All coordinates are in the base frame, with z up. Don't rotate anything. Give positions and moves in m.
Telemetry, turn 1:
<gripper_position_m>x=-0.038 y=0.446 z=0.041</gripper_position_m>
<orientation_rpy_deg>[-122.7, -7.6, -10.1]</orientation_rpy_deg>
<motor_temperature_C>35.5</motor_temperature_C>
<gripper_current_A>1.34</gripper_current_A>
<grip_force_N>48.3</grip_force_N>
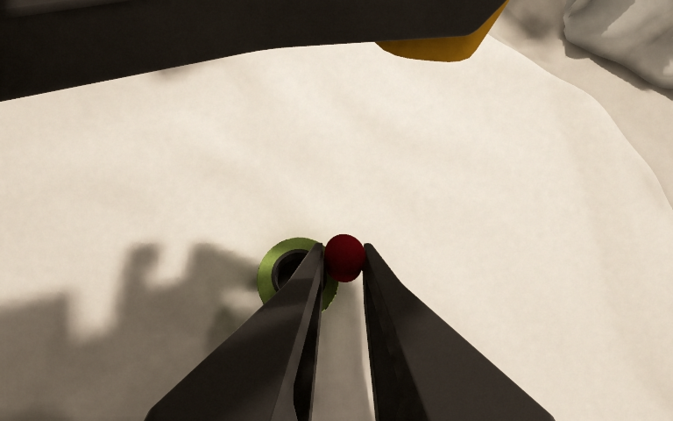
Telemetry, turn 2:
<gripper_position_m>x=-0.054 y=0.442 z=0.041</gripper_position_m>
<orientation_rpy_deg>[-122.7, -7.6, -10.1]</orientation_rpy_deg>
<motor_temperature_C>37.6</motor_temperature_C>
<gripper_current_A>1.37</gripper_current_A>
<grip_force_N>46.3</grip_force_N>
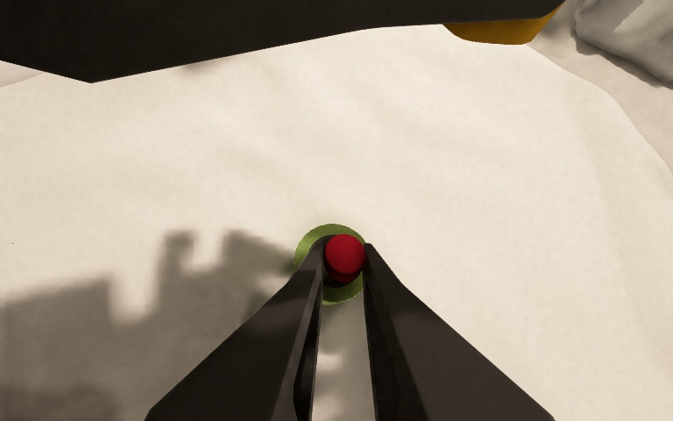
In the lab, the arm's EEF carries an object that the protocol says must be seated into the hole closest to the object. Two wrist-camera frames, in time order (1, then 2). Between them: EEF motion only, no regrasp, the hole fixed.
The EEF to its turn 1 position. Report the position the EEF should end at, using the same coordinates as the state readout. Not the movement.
x=-0.038 y=0.446 z=0.041
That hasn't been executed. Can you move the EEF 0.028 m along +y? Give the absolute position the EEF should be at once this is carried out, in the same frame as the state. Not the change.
x=-0.054 y=0.470 z=0.041
